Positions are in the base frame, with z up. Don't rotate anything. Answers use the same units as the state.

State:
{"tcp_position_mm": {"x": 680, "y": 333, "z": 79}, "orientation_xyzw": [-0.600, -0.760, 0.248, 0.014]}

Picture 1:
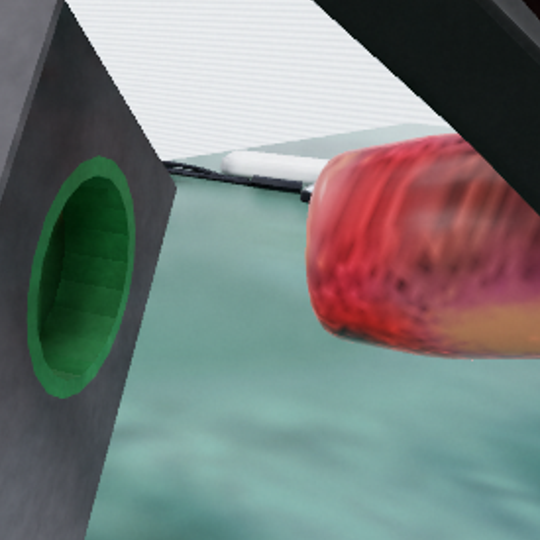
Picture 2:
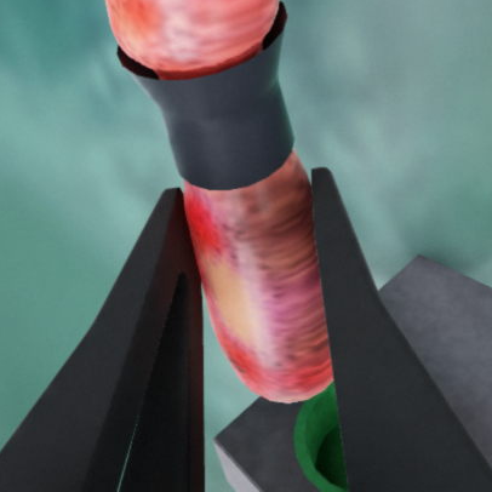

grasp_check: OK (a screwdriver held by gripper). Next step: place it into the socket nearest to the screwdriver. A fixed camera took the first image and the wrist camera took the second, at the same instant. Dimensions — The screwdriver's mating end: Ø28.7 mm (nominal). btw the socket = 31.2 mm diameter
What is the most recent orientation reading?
[-0.600, -0.760, 0.248, 0.014]
